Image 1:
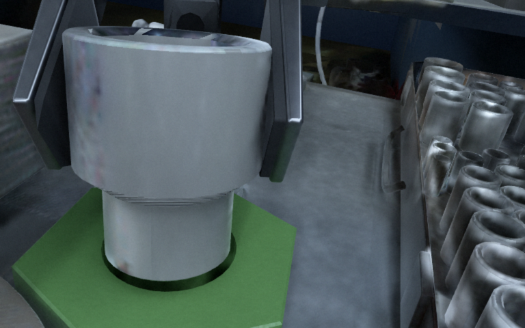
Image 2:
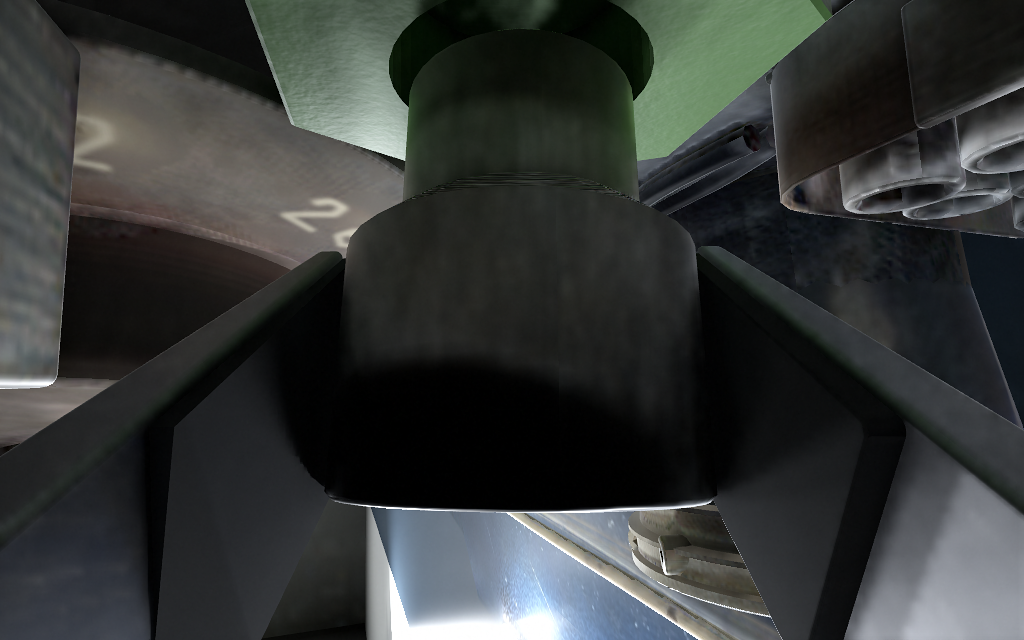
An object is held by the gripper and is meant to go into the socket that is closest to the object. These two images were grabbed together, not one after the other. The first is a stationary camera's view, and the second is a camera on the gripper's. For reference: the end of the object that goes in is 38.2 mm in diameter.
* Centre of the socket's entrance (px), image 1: (171, 243)
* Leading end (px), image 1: (169, 246)
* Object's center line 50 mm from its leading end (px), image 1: (171, 88)
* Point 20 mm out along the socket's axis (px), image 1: (172, 191)
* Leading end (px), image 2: (520, 111)
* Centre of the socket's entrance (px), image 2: (520, 81)
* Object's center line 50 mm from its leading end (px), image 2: (520, 398)
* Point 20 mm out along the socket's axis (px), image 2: (523, 197)
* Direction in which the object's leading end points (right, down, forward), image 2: [0.01, -0.97, 0.26]
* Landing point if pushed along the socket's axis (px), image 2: (520, 96)
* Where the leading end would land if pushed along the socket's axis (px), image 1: (169, 252)

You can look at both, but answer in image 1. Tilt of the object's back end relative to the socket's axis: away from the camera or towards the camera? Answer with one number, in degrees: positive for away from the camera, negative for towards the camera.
8

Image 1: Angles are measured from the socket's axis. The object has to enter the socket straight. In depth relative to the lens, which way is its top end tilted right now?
Away from the lens

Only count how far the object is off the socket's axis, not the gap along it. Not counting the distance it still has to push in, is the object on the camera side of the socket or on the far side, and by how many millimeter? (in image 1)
On the camera side, 4.6 mm.

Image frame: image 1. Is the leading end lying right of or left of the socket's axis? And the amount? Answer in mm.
Left, 0.5 mm

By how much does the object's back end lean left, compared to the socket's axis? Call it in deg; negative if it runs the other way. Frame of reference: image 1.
1

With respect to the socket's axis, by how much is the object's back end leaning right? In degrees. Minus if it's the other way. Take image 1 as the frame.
-1

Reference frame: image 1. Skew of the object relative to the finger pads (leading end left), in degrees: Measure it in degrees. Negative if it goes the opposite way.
-1
